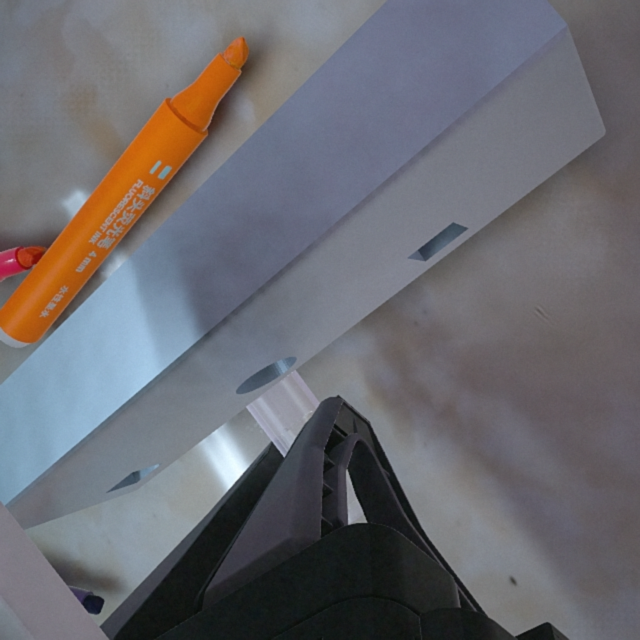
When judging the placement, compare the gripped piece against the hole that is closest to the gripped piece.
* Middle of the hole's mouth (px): (266, 375)
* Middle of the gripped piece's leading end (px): (270, 388)
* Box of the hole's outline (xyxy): [235, 356, 296, 394]
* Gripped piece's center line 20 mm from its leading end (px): (319, 453)
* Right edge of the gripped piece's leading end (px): (295, 369)
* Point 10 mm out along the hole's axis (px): (287, 411)
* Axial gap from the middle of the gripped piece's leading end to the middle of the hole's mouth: 2 mm
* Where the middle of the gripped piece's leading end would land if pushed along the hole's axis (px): (266, 380)
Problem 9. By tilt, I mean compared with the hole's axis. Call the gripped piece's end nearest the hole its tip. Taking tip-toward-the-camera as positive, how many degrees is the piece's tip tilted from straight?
12 degrees
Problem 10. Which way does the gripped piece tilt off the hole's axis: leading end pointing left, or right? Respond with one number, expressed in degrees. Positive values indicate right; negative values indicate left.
-6
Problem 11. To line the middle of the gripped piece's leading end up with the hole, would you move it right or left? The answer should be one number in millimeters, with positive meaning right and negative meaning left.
1
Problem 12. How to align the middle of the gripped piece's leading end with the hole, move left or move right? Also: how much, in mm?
1 mm right
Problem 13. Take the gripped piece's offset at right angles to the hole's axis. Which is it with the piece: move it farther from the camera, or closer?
Move it closer to the camera, 4 mm.
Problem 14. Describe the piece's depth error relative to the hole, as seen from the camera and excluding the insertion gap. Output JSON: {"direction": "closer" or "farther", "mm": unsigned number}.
{"direction": "farther", "mm": 4}
